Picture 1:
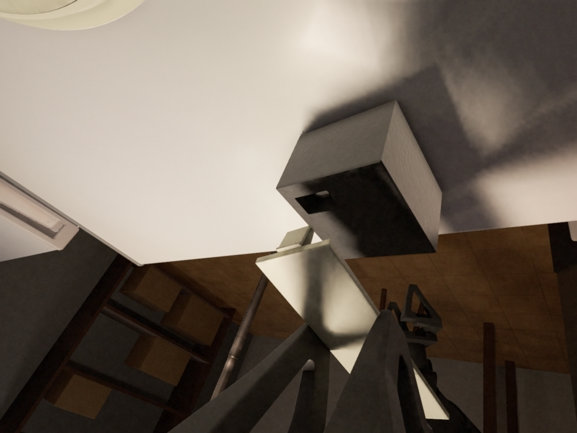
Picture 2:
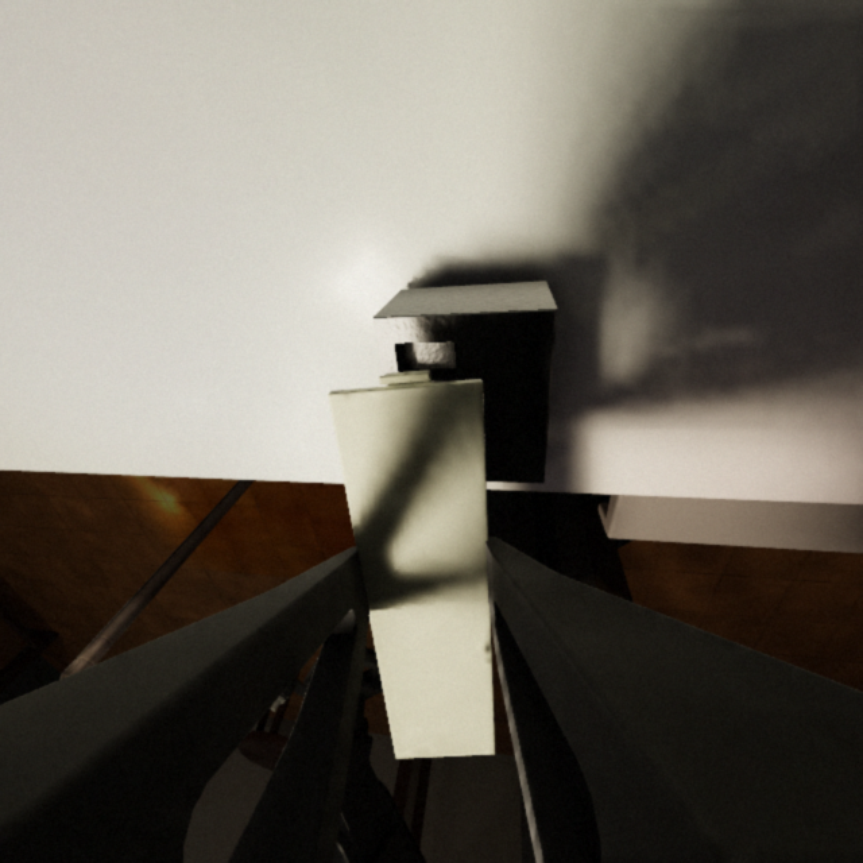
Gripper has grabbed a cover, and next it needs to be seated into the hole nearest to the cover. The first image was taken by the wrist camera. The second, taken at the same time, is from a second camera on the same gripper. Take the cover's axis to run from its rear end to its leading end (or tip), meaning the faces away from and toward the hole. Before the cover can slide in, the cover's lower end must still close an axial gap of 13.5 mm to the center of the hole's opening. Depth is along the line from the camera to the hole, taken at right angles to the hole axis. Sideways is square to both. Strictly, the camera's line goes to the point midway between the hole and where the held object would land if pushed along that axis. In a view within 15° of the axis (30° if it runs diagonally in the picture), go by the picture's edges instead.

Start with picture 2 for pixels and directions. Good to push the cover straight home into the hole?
No. Tilt the cover's rear end 3.9° left and 13.1° away from the camera, pivoting on its leading end. Then slide it straight in.
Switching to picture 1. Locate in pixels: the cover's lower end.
[301, 230]
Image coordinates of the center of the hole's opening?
[317, 203]
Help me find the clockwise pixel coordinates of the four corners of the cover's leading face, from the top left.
[287, 229], [310, 222], [315, 230], [292, 236]
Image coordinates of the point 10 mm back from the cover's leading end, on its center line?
[293, 250]
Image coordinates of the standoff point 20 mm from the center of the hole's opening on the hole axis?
[301, 248]
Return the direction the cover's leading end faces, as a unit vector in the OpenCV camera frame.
[0.27, -0.63, 0.73]
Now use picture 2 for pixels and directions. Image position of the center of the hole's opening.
[425, 362]
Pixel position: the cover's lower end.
[409, 378]
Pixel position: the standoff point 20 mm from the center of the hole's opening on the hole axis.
[408, 399]
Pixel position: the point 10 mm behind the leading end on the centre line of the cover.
[406, 390]
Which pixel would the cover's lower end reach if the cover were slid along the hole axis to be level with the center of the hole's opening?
[420, 355]
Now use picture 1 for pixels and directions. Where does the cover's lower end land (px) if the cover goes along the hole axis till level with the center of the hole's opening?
[312, 200]
